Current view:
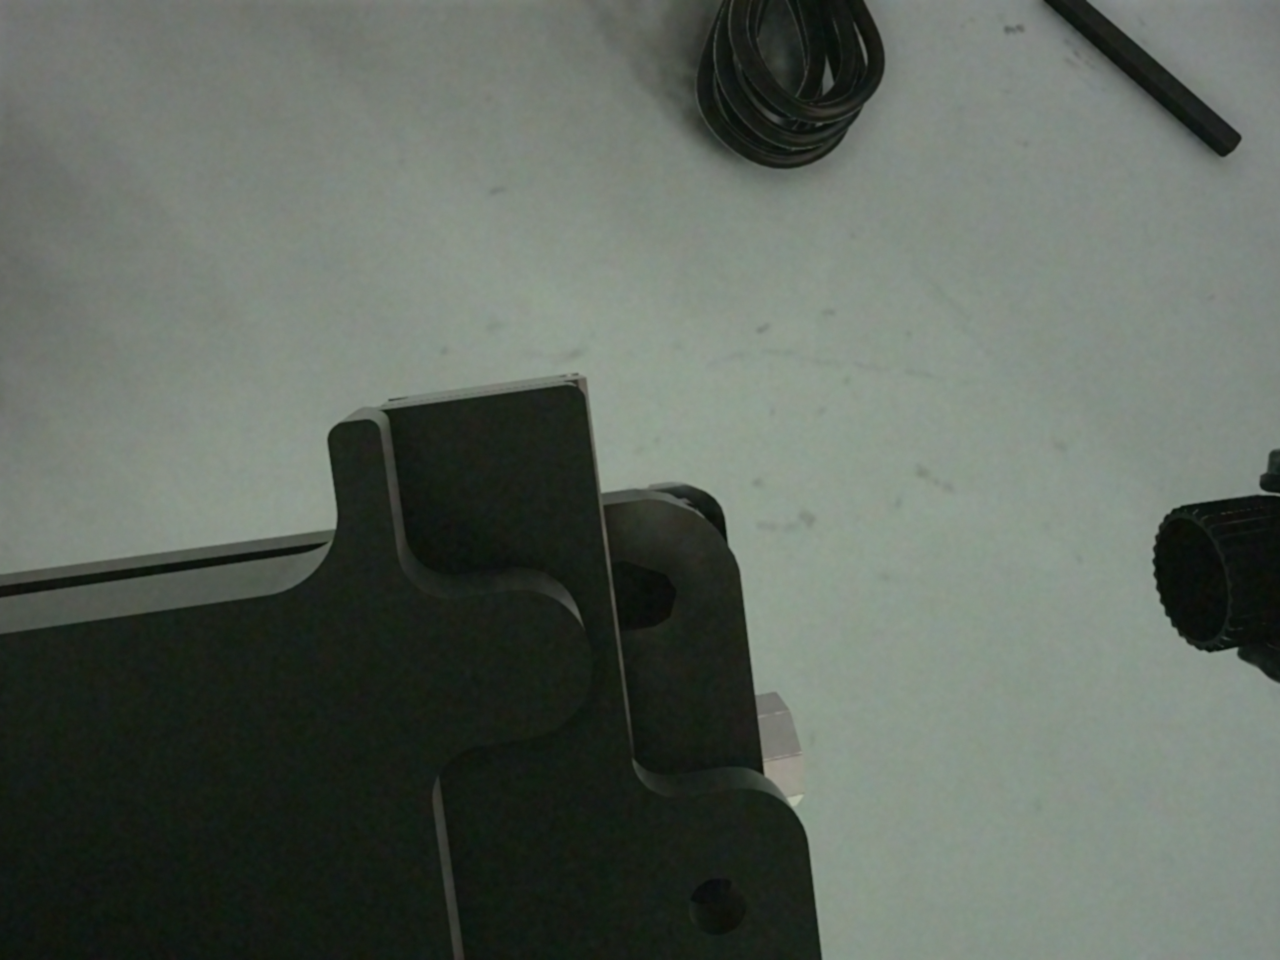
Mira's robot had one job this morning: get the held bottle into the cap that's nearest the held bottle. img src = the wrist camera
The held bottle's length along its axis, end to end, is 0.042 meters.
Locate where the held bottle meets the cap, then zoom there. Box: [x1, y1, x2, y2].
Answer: [490, 170, 1280, 960]
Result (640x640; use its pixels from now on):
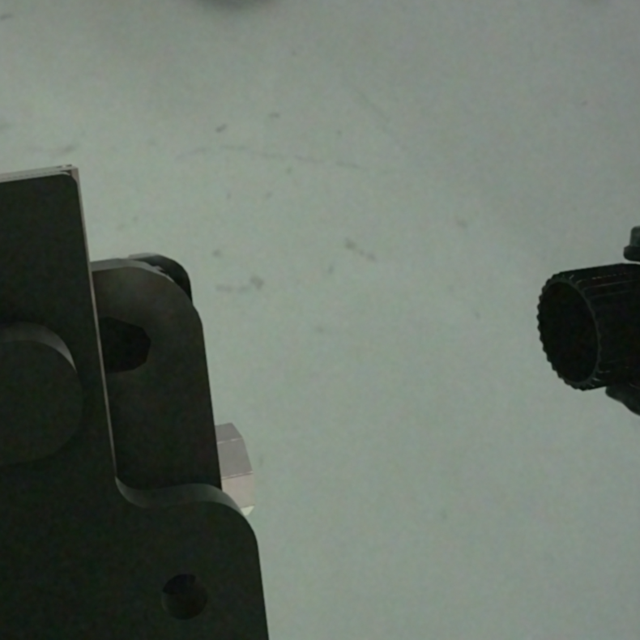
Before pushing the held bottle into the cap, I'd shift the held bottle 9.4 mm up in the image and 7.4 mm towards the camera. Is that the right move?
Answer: Yes. It's already straight, so go ahead.
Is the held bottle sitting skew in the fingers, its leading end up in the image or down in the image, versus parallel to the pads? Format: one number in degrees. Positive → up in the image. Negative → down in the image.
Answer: 1
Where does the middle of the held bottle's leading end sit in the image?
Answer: [239, 468]
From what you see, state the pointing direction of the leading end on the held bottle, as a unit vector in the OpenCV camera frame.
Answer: [0.97, -0.16, 0.19]
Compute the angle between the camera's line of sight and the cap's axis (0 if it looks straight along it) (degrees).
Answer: 60°
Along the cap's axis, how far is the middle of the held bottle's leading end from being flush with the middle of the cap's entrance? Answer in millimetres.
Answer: 45.4 mm
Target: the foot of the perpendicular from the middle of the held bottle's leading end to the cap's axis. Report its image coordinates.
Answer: [240, 391]
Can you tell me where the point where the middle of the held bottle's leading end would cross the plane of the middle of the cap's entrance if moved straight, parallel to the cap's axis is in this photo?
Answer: [556, 406]
